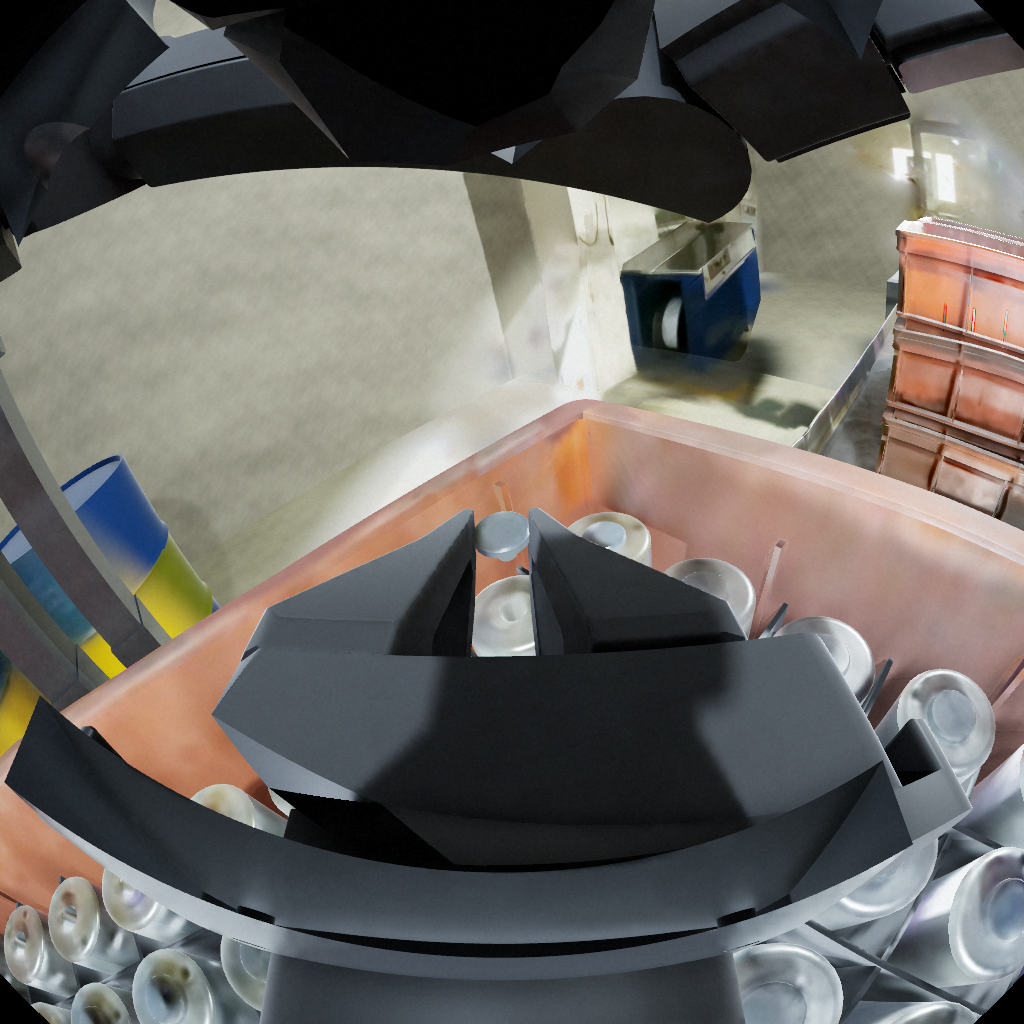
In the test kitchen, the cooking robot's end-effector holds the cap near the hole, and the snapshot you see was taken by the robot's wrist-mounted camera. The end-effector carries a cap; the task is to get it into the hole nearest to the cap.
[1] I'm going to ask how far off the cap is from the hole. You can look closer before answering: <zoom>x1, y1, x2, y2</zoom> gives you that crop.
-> <zoom>450, 490, 620, 660</zoom>
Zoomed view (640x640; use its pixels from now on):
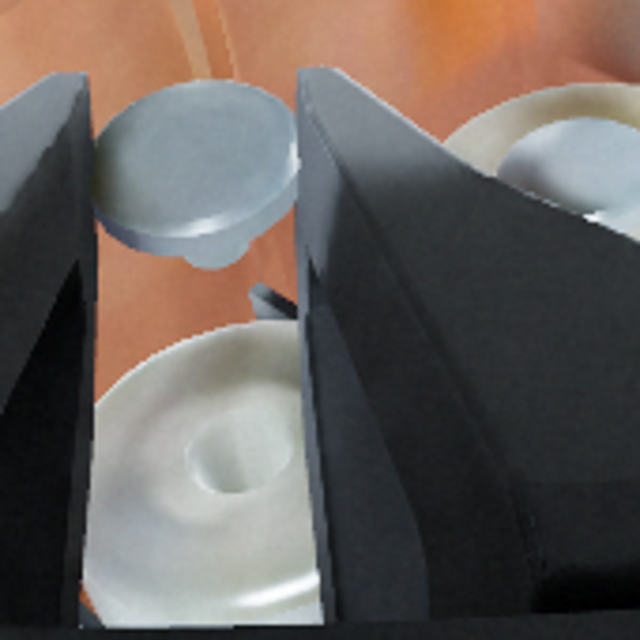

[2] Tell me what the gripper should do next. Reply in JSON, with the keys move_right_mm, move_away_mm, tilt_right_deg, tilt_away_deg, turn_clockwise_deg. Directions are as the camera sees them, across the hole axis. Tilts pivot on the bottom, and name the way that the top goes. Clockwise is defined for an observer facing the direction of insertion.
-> {"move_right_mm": -3.1, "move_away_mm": 3.7, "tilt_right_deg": -1, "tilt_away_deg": 6, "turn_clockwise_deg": 0}
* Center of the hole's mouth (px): (238, 452)
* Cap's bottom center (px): (215, 243)
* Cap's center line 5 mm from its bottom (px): (203, 195)
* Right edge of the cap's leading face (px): (250, 233)
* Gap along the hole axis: 25.6 mm
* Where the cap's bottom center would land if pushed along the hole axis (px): (283, 471)
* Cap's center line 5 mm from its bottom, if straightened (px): (200, 191)
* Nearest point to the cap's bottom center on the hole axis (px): (166, 226)
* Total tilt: 6°
